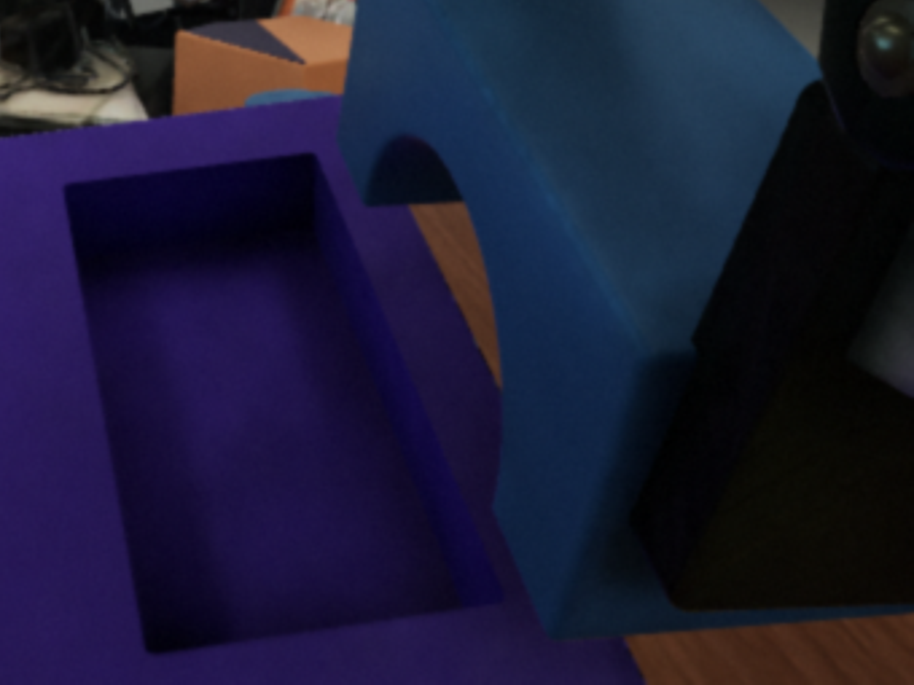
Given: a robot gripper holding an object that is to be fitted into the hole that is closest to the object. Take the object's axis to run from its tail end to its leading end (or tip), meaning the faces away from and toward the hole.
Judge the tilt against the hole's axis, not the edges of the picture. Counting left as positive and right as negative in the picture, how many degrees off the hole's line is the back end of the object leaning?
-5°

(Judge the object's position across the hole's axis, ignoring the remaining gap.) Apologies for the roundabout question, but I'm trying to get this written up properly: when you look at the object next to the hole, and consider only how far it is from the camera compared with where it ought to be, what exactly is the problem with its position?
It's too close to the camera

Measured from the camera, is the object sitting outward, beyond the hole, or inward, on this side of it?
Inward

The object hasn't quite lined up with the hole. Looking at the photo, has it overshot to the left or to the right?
It has overshot to the right.

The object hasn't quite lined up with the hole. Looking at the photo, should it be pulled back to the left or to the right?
It should be pulled back to the left.

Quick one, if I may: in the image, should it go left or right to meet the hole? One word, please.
left

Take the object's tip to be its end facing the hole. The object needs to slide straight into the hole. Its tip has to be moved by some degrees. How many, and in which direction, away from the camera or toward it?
2 degrees, away from the camera.
